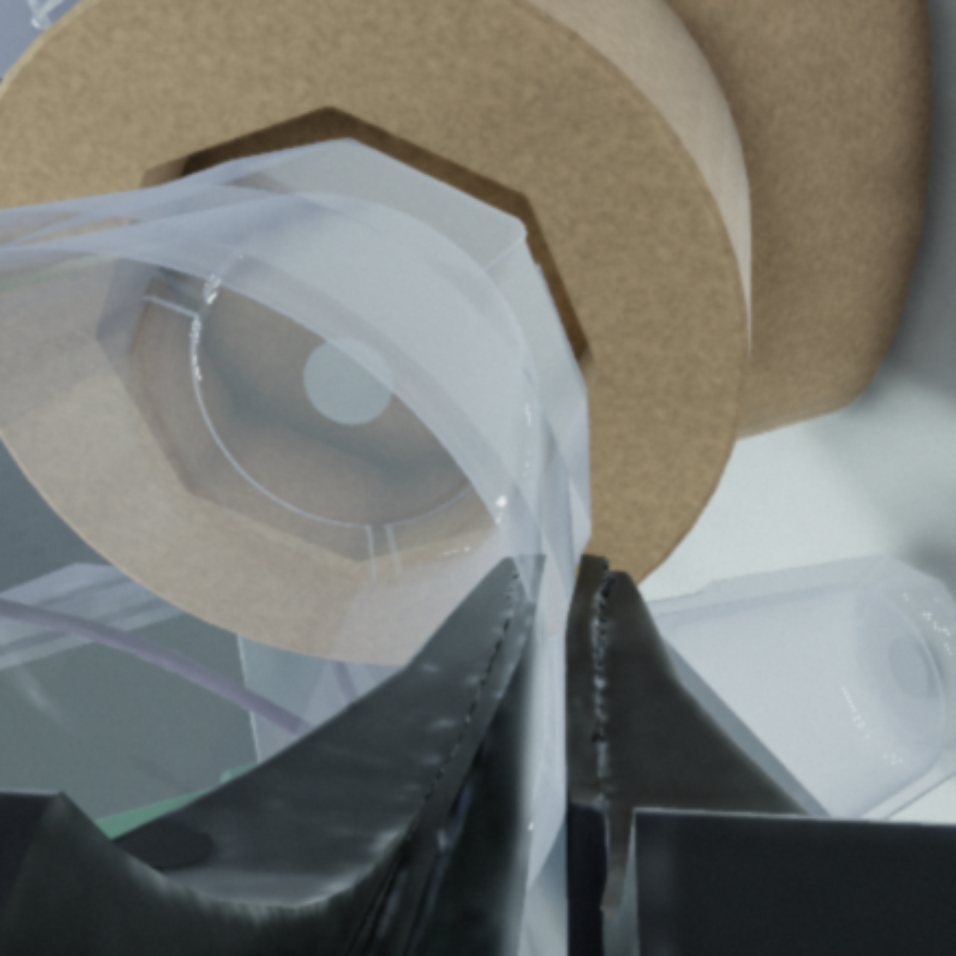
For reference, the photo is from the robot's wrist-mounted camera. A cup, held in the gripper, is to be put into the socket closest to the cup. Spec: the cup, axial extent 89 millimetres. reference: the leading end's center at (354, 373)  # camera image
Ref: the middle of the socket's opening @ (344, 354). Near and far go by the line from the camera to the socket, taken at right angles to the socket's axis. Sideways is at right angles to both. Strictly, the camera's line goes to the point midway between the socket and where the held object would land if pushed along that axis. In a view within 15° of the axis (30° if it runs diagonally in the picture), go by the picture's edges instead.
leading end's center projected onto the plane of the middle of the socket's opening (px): (367, 345)
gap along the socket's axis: 8.5 mm
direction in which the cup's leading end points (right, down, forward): [0.11, -0.38, 0.92]
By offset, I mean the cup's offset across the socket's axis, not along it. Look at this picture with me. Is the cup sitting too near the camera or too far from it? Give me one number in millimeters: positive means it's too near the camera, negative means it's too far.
+3.0 mm
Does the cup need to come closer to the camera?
No.
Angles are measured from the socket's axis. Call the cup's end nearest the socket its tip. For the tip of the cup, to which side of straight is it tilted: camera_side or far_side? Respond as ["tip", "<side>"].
["tip", "far_side"]
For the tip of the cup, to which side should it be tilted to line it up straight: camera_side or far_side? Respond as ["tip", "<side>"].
["tip", "camera_side"]
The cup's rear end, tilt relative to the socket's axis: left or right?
left
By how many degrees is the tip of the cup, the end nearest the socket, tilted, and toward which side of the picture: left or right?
6° to the right
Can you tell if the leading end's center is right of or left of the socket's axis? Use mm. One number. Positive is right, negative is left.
2.4
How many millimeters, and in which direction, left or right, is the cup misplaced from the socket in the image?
2.4 mm, right
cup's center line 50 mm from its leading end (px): (243, 513)
